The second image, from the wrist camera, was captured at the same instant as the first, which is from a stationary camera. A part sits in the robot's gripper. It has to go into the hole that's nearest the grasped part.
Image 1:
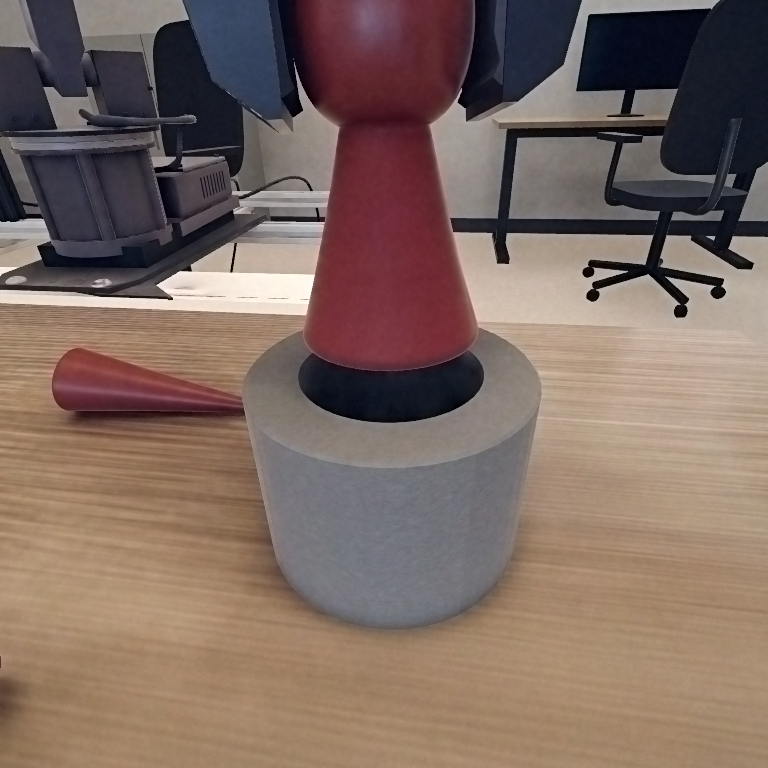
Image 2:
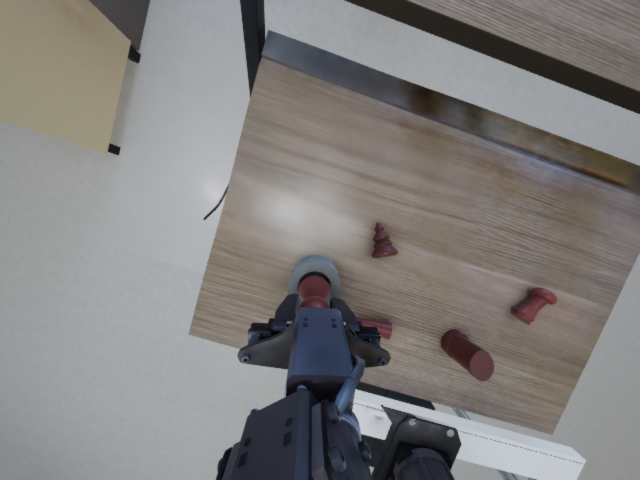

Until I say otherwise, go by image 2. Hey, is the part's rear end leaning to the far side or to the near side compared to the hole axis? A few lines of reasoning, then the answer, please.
If it were straight, the part would be seen about 20° from end-on
It's seen about 24° from end-on
Its rear end leans 24 - 20 = 4° to the far side, so its leading end points to the near side
=> far side

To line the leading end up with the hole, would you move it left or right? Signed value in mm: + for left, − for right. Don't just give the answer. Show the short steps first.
Leading end at [314, 290], hole at [314, 288]
Gap along the axis ≈ 8.1 mm
Pushed straight in, it lands at [314, 288]
Its miss has a component of 0.0 px left
Scale that way ≈ 0.79 px/mm
Offset = 0.0 / 0.79 = 0.0 mm
=> 0.0

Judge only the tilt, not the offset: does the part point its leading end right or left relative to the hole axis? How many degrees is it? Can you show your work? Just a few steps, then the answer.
Leading end at [314, 290]
30 mm back along its center line: [314, 302]
If it were straight, that would be at [314, 300]
The difference has a component of 0.0 px left
At about 0.94 px/mm, that's 0.0 / 0.94 = 0.0 mm
Its rear end leans asin(0.0 / 30) = 0° that way
=> 0°

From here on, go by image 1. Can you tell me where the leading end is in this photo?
[390, 337]

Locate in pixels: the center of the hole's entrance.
[390, 368]

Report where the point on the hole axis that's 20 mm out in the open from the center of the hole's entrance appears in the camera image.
[389, 287]

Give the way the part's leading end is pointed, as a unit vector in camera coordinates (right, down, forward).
[0.03, 0.89, 0.46]

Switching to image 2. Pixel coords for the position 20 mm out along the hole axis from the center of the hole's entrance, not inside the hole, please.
[314, 294]

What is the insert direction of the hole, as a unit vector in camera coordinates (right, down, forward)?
[-0.02, -0.10, 0.99]

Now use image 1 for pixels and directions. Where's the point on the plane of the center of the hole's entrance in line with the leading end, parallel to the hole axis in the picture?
[390, 369]
